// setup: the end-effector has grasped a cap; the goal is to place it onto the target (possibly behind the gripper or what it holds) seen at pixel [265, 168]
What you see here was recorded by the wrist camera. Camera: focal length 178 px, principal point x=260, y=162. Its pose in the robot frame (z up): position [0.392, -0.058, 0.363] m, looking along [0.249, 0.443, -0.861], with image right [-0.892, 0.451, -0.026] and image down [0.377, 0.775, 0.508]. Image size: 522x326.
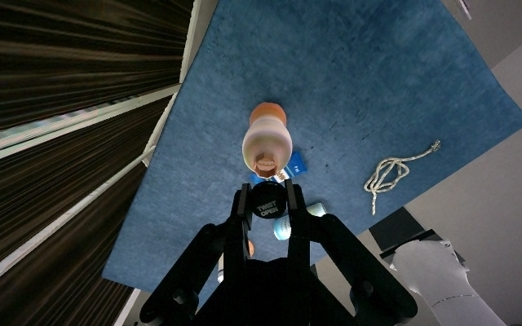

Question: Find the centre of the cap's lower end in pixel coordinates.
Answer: x=268, y=194
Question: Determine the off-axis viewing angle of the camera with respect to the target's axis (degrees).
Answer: 32.4
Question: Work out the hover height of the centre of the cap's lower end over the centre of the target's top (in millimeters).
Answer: 35.1
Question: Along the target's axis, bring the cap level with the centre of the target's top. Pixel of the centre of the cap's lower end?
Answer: x=268, y=173
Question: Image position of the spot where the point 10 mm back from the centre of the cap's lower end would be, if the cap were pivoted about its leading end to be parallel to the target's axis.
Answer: x=268, y=201
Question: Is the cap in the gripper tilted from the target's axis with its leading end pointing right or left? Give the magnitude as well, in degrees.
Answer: 0.1° right
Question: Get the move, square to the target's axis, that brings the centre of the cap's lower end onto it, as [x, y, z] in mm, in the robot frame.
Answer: [-0.1, -6.3, 0.0]
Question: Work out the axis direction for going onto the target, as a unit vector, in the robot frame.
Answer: [0.00, 0.00, -1.00]
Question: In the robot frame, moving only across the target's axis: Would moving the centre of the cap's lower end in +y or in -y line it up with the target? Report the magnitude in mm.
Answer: 6.3 mm -y
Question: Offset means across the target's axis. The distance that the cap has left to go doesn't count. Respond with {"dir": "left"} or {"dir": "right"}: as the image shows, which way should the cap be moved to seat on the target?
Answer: {"dir": "left"}
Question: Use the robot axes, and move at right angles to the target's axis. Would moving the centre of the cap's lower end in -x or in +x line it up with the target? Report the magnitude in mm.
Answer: 0.1 mm -x
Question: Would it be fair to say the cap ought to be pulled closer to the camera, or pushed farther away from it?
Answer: pulled
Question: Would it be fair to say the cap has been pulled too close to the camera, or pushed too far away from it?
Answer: pushed
